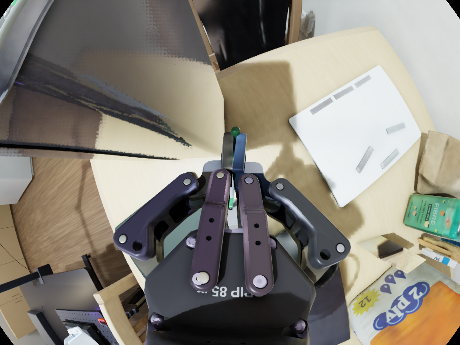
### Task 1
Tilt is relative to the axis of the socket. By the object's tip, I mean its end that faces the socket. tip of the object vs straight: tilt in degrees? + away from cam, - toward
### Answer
+7°
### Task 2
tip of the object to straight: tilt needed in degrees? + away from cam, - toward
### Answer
-7°
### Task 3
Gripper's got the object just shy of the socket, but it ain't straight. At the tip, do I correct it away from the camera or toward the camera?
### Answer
Toward
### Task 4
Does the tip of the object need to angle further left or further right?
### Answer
Further right
